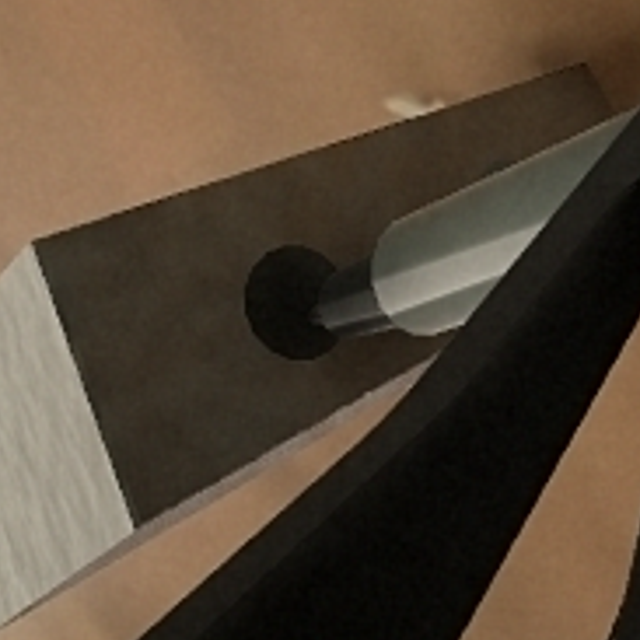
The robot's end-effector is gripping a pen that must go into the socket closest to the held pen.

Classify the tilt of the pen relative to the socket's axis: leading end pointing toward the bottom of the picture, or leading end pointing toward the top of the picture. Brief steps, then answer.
Leading end at (313, 317)
30 mm back along its center line: (452, 260)
If it were straight, that would be at (444, 214)
The difference has a component of 40.9 px toward the bottom of the picture
At about 9.06 px/mm, that's 40.9 / 9.06 = 4.5 mm
Its tail end leans asin(4.5 / 30) = 9° that way, so its leading end points toward the top of the picture
Answer: up
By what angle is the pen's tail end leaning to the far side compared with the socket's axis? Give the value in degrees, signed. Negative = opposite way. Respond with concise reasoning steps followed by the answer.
Leading end at (313, 317)
30 mm back along its center line: (452, 260)
If it were straight, that would be at (444, 214)
The difference has a component of 17.6 px to the near side
At about 7.06 px/mm, that's 17.6 / 7.06 = 2.5 mm
Its tail end leans asin(2.5 / 30) = 5° that way, so its leading end points to the far side
Answer: -5
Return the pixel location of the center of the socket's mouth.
(298, 301)
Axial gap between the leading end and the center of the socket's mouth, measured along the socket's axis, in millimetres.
1.5 mm
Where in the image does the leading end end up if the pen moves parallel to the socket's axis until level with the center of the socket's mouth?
(308, 321)
